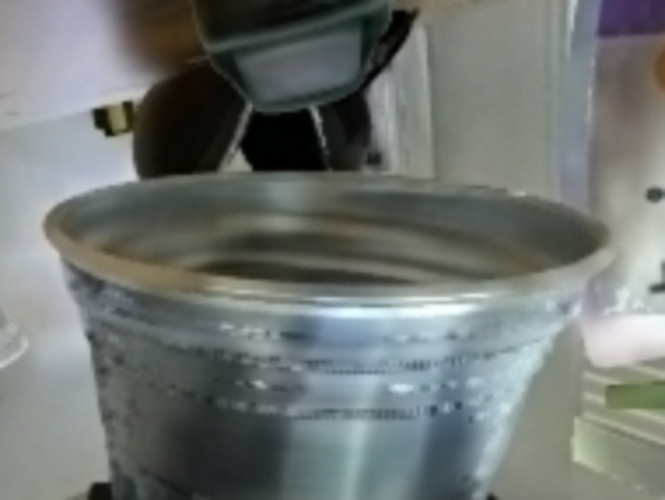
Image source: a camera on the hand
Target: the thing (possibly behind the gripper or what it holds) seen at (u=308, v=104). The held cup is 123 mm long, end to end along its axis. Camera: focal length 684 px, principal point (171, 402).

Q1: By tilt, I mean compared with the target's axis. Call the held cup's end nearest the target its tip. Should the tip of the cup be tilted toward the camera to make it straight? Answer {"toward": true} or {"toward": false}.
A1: {"toward": false}
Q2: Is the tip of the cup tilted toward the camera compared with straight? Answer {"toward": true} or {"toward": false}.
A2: {"toward": true}
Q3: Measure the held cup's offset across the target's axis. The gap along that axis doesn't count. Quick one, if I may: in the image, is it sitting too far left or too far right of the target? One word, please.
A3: left
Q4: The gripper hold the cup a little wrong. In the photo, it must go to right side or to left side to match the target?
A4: Right side
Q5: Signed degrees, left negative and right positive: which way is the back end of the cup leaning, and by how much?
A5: -13°
